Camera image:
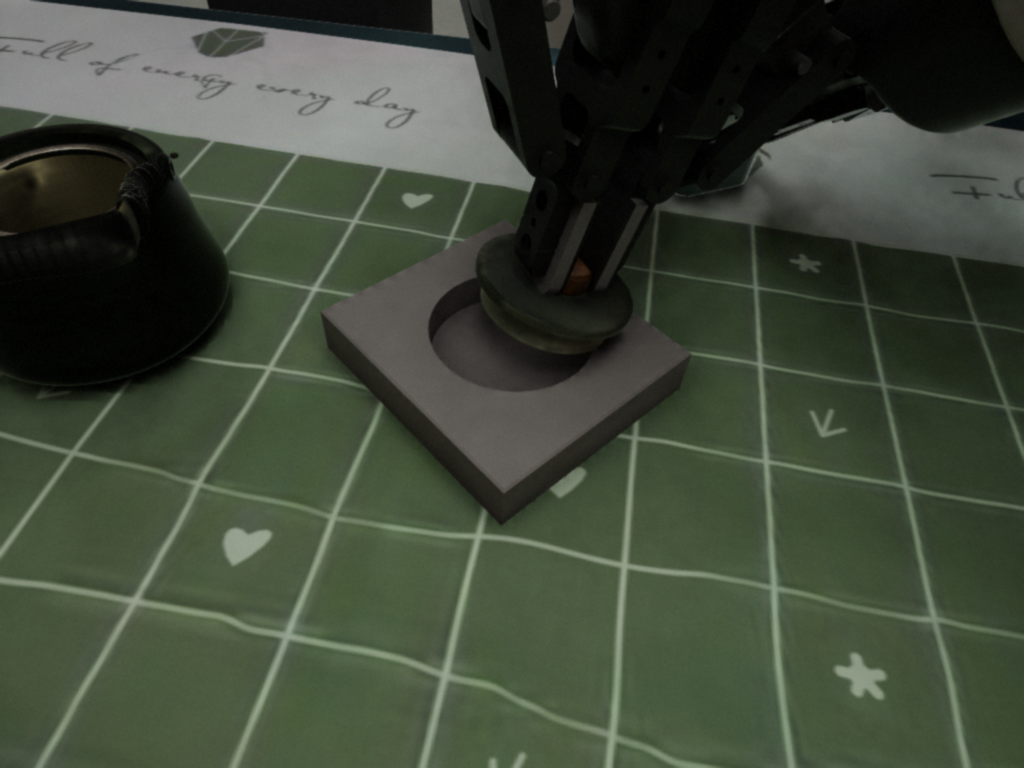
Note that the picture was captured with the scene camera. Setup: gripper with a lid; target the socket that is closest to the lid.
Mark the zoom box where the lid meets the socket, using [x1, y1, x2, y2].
[310, 130, 730, 550]
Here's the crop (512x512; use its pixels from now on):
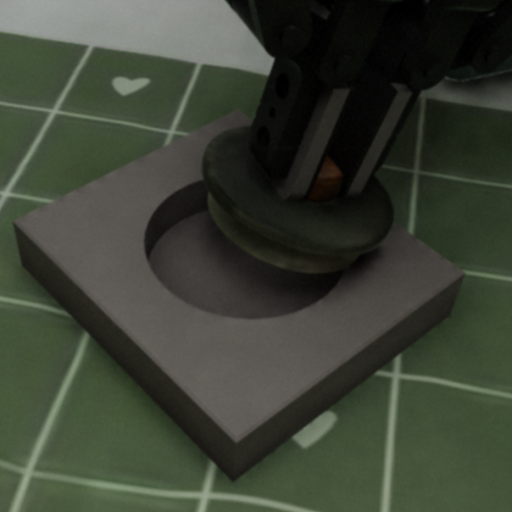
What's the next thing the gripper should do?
Swing the lid's tail end 14° left and 8° towards the camera, pivoting on its bottom. Move the lid 11 mm left and 3 mm towards the camera. Then guide it straight in.
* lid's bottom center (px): (285, 219)
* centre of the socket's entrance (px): (247, 240)
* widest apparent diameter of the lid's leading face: 162 px
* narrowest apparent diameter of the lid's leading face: 89 px
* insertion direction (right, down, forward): [-0.05, 0.65, 0.76]
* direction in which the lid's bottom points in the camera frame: [-0.30, 0.71, 0.64]
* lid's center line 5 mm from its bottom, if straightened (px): (287, 207)
